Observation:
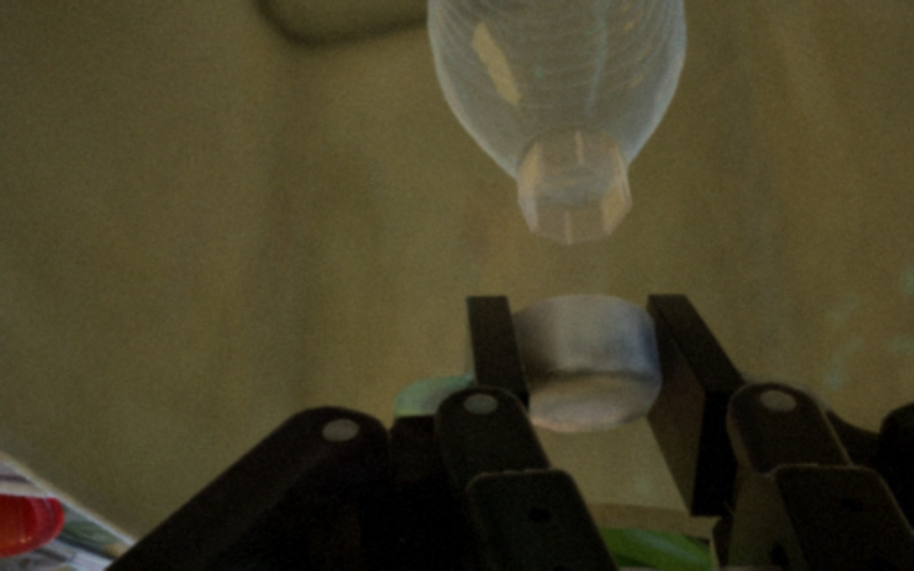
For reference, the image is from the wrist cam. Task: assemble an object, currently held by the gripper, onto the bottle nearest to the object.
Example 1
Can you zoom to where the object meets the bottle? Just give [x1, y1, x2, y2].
[360, 40, 770, 450]
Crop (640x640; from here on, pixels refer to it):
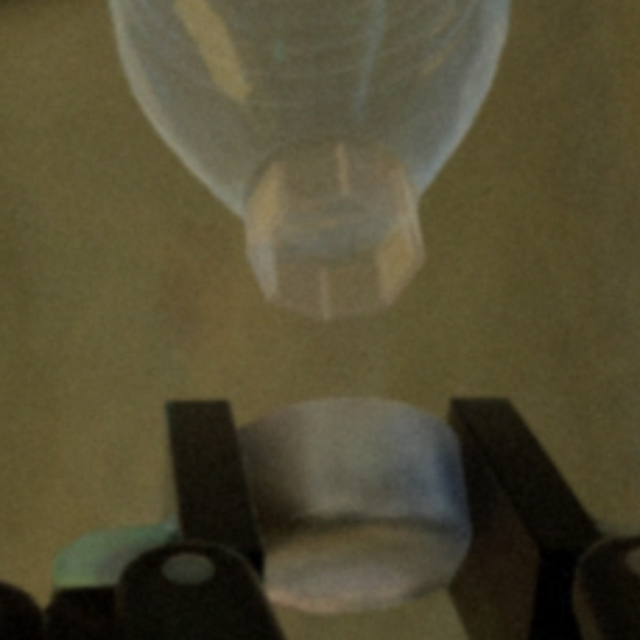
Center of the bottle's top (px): [335, 259]
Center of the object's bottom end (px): [336, 454]
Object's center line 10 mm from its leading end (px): [343, 534]
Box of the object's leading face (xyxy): [212, 392, 461, 508]
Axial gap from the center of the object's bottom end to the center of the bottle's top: 35.3 mm
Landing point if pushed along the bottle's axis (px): [317, 248]

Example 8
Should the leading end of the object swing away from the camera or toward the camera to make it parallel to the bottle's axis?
Away

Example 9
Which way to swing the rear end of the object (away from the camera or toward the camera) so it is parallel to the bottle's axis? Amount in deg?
Toward, 13 degrees

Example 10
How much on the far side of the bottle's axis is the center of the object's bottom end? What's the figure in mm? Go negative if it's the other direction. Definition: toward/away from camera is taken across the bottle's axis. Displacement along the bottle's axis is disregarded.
-2.3
